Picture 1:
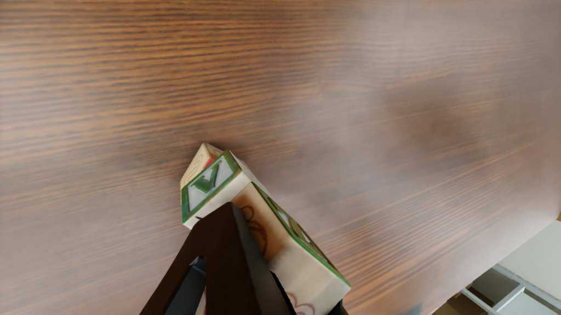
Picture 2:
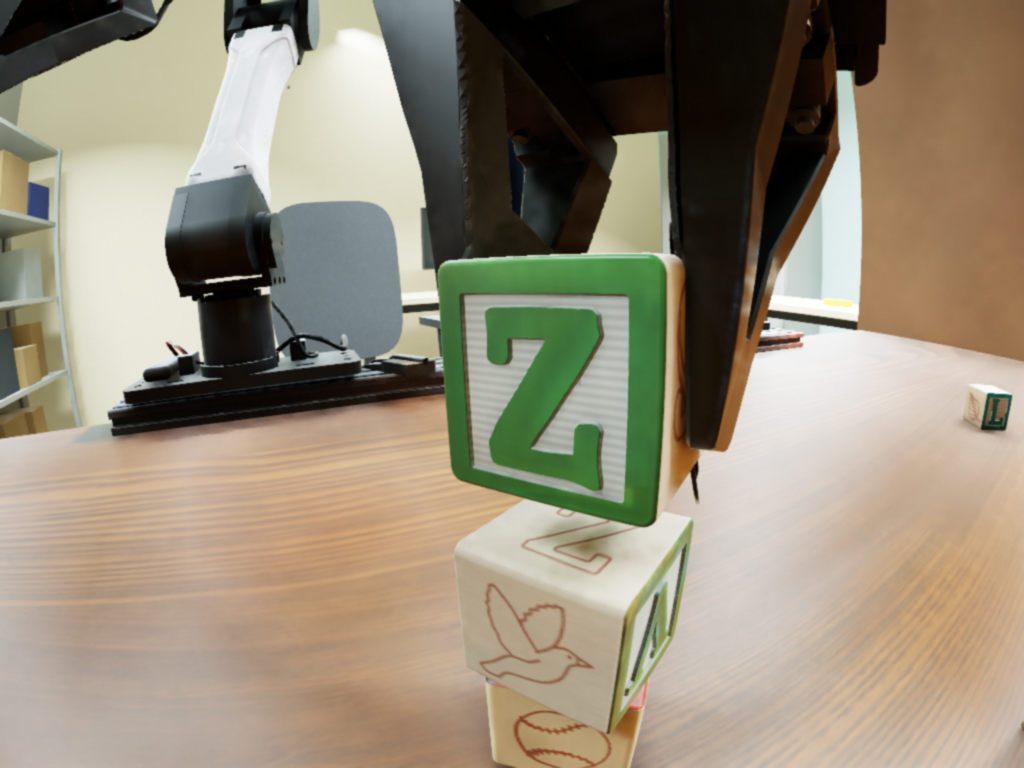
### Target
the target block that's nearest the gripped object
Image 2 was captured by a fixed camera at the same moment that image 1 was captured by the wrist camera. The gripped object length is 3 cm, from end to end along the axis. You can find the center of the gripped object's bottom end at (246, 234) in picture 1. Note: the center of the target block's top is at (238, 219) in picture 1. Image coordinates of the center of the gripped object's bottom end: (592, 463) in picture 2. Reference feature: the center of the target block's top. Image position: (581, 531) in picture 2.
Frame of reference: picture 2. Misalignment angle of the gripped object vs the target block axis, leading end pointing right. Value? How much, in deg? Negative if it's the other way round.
+1
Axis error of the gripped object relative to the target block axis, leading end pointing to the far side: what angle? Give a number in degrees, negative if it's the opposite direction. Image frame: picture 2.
+1
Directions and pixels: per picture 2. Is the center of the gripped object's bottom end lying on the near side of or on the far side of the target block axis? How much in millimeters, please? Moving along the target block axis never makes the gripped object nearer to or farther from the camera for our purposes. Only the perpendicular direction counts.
Near side, 2 mm
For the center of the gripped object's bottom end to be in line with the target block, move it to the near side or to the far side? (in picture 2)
Far side
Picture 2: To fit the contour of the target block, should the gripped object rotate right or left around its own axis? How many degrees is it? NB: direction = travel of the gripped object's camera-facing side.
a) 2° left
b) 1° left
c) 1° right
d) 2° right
a
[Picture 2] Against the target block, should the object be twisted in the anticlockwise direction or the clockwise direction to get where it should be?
clockwise
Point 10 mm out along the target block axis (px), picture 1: (245, 234)
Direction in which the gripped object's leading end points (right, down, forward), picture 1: [-0.42, -0.32, 0.85]
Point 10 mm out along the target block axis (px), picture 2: (582, 477)
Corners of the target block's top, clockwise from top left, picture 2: (450, 543), (549, 480), (696, 515), (628, 610)
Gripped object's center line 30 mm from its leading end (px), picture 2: (591, 259)
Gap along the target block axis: 13 mm
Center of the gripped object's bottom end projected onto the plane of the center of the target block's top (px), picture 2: (589, 538)
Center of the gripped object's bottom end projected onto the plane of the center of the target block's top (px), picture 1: (237, 214)
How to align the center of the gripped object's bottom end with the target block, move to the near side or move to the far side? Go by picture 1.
Far side
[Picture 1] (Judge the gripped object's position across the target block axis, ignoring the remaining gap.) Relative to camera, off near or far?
Near
